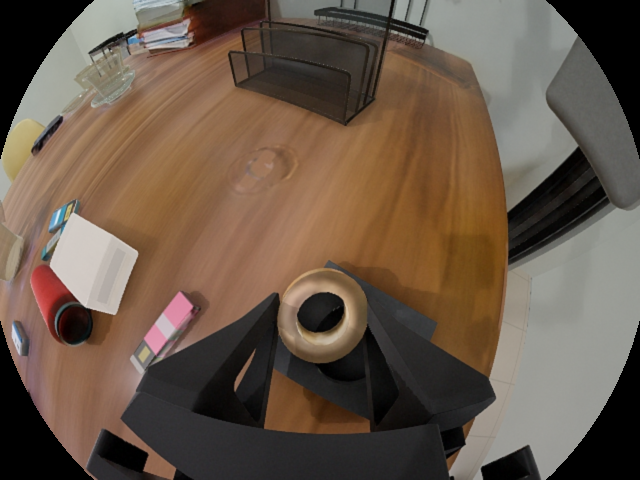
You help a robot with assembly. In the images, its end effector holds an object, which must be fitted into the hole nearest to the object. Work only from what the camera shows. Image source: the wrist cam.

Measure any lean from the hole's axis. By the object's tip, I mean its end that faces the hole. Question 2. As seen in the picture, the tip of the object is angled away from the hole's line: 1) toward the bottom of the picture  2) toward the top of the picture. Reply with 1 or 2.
2

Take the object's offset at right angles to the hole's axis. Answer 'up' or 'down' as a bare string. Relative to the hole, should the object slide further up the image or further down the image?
down

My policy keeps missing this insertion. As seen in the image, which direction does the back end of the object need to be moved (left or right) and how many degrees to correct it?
Right, 3 degrees

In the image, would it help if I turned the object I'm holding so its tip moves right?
No

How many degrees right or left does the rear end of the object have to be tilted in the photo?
3° right.

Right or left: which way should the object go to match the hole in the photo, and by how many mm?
Right, 20.2 mm
